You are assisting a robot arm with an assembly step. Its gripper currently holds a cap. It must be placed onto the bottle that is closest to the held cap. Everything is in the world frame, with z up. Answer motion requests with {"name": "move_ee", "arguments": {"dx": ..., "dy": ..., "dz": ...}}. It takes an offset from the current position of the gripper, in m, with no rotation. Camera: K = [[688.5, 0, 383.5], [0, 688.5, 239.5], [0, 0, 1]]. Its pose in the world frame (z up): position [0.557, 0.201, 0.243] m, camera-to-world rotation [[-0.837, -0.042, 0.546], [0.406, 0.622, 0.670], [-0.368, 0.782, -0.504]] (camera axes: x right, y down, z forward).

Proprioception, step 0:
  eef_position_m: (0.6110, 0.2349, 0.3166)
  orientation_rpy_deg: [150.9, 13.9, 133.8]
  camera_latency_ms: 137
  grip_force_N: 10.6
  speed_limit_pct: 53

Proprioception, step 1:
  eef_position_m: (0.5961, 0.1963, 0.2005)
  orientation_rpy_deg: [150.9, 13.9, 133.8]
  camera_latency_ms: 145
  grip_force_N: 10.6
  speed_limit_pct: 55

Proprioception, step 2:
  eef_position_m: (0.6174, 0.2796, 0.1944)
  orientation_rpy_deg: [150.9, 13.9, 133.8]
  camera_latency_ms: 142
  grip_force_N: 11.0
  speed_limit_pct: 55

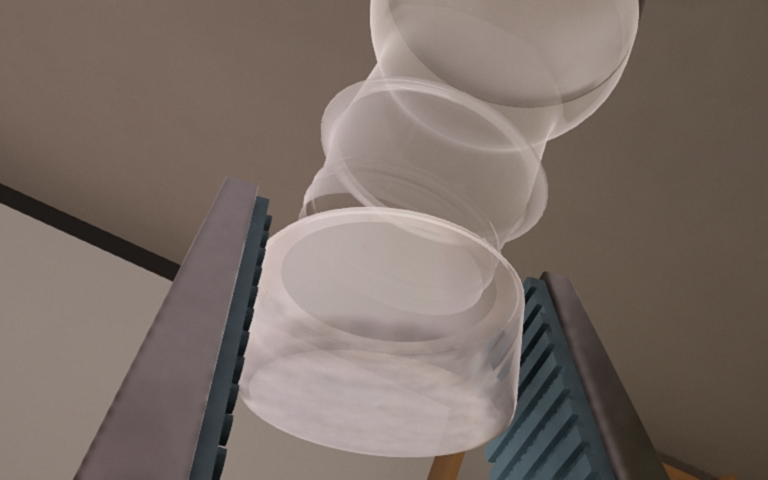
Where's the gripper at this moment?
(0.6174, 0.2796, 0.1944)

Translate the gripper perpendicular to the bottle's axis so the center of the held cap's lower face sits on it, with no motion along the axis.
{"name": "move_ee", "arguments": {"dx": 0.0016, "dy": -0.0010, "dz": 0.0000}}

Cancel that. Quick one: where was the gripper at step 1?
(0.5961, 0.1963, 0.2005)

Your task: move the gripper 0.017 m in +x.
{"name": "move_ee", "arguments": {"dx": 0.0170, "dy": 0.0000, "dz": 0.0000}}
